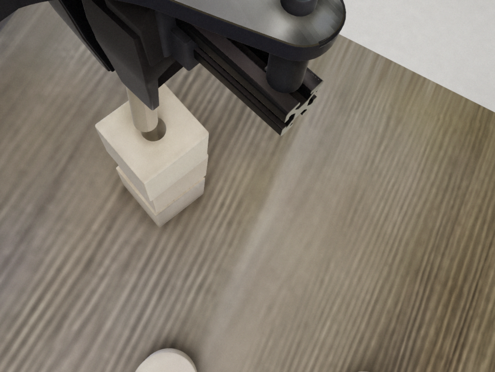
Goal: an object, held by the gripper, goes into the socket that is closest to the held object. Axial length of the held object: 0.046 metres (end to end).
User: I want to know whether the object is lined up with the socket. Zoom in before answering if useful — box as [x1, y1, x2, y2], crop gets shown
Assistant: [100, 100, 200, 200]
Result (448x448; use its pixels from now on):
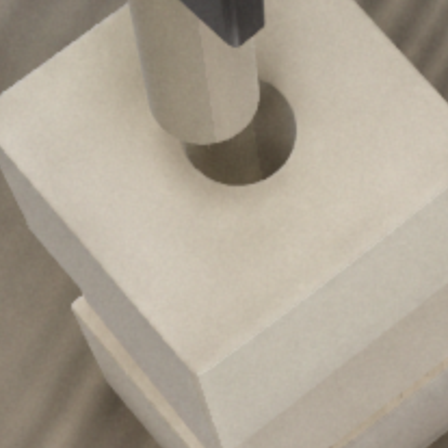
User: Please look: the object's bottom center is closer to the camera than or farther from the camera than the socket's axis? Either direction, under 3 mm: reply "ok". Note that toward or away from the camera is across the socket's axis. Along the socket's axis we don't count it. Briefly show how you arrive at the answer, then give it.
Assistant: Bottom at [204, 98], socket at [239, 129]
Gap along the axis ≈ 4.3 mm
Pushed straight in, it lands at [208, 120]
Its miss has a component of 14.3 px farther from the camera
Scale that way ≈ 11.44 px/mm
Offset = 14.3 / 11.44 = 1.3 mm
Final answer: ok
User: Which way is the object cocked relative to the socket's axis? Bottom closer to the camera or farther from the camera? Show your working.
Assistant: Bottom at [204, 98]
10 mm back along its center line: [194, 32]
If it were straight, that would be at [192, 43]
The difference has a component of 11.0 px farther from the camera
At about 12.29 px/mm, that's 11.0 / 12.29 = 0.9 mm
Its upper end leans asin(0.9 / 10) = 5° that way, so its bottom points closer to the camera
Final answer: closer
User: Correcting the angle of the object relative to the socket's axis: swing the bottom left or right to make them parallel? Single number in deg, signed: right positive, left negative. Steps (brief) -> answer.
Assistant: Bottom at [204, 98]
10 mm back along its center line: [194, 32]
If it were straight, that would be at [192, 43]
The difference has a component of 3.8 px right
At about 13.63 px/mm, that's 3.8 / 13.63 = 0.3 mm
Its upper end leans asin(0.3 / 10) = 2° that way, so its bottom points left
Final answer: 2
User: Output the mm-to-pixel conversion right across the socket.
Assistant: 12.5
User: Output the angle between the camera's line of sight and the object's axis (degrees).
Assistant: 29
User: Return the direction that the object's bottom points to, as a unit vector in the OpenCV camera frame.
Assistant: [-0.13, 0.37, 0.92]
